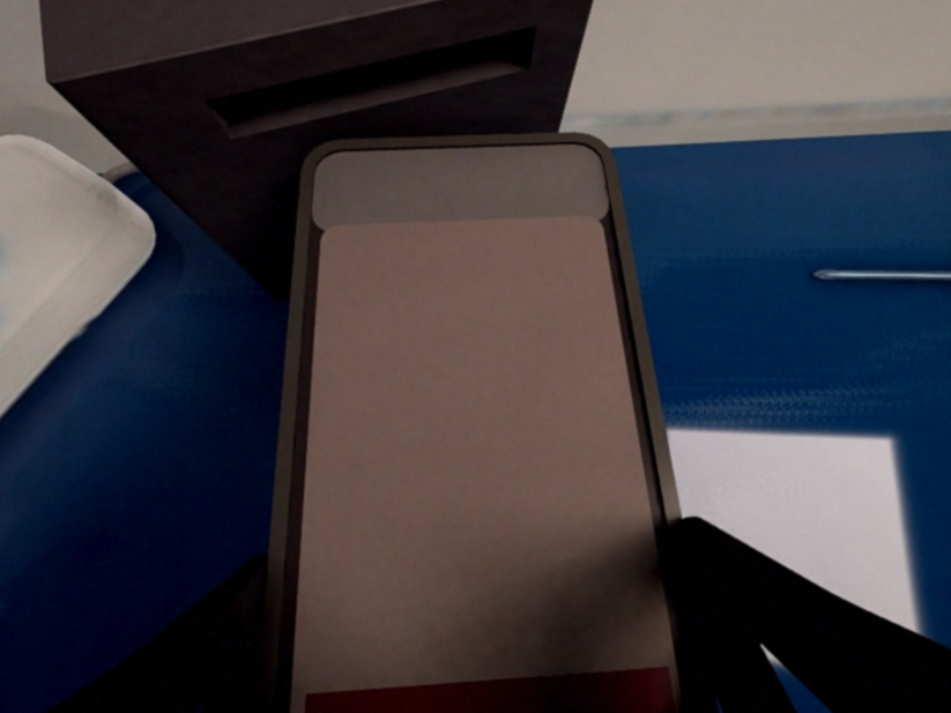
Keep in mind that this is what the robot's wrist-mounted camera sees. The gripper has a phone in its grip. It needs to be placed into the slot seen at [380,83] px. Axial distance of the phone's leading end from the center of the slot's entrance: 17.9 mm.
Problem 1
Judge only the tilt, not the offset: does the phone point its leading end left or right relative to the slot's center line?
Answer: right
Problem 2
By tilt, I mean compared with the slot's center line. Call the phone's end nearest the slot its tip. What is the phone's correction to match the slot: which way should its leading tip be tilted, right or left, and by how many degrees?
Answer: Left, 13 degrees
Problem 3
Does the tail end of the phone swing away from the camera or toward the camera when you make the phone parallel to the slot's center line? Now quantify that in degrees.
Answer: 7 degrees away
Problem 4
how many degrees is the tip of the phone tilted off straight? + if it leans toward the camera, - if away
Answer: -7°
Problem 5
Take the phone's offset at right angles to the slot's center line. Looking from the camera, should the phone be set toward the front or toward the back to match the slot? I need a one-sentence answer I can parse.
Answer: It should be set toward the front.
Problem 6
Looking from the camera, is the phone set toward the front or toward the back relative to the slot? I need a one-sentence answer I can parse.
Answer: It is set toward the back.
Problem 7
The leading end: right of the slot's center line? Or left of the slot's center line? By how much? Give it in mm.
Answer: 13.7 mm right
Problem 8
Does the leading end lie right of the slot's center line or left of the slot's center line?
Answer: right
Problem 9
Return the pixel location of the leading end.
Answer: (458, 150)
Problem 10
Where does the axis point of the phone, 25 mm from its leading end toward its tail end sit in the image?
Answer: (463, 234)
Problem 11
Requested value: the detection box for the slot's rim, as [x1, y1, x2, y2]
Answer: [204, 26, 536, 139]
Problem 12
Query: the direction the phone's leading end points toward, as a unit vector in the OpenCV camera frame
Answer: [-0.06, -0.91, 0.40]
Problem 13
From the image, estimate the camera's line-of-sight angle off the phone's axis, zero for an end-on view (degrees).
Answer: 52
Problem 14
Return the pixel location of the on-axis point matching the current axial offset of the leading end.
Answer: (398, 143)
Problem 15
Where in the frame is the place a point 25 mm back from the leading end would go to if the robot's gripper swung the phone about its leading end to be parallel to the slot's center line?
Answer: (487, 235)
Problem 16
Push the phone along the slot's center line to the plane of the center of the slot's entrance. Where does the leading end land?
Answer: (440, 94)
